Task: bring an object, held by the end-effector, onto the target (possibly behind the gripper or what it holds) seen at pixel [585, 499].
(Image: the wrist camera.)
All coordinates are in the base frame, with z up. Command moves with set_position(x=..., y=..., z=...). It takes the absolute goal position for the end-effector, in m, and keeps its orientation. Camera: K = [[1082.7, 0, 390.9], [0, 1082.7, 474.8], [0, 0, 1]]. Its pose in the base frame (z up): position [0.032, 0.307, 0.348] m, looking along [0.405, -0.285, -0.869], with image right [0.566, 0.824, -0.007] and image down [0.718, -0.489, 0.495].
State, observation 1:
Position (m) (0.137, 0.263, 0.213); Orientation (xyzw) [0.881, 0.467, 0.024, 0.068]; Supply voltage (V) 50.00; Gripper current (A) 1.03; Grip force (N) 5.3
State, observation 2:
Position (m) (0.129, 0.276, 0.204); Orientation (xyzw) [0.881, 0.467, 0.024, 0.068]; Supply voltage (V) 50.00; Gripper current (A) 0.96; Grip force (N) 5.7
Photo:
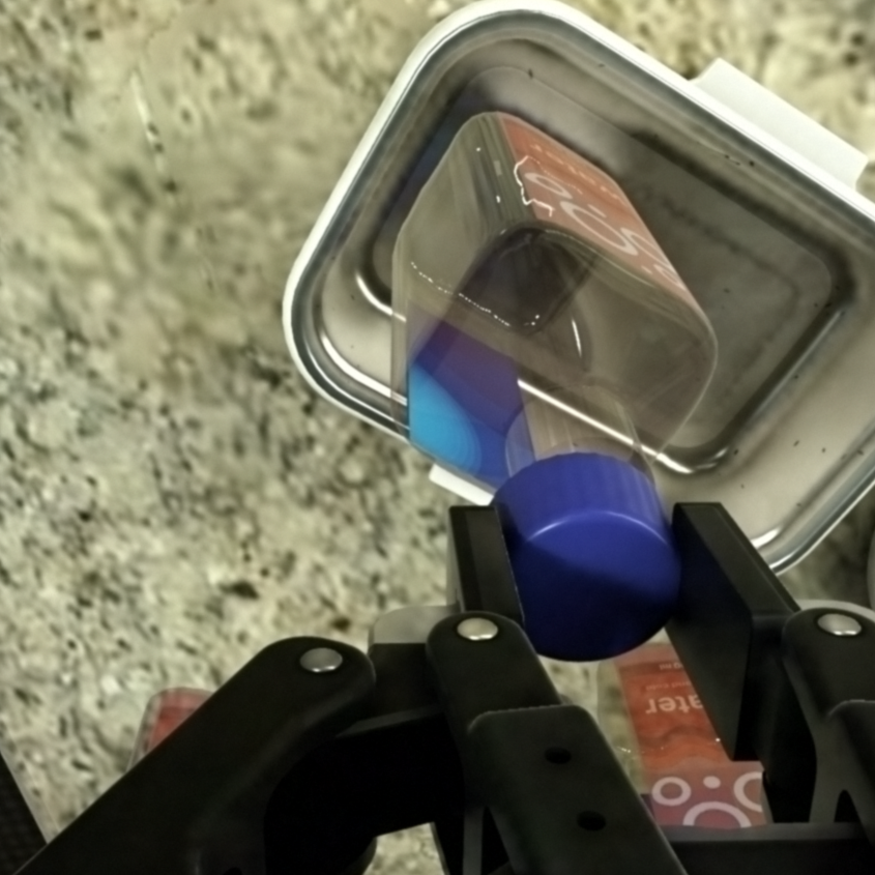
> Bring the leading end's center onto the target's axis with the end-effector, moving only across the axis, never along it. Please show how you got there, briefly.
Now at (0.129, 0.276, 0.204)
Move by (0.006, 0.002, 0.000)
x: 0.129 + 0.006 = 0.135
y: 0.276 + 0.002 = 0.278
z: 0.204 + 0.000 = 0.204
=> set_position(x=0.135, y=0.278, z=0.204)
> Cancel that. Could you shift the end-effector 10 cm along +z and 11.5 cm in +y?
set_position(x=0.129, y=0.391, z=0.304)
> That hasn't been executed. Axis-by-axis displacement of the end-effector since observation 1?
(-0.008, 0.013, -0.009)
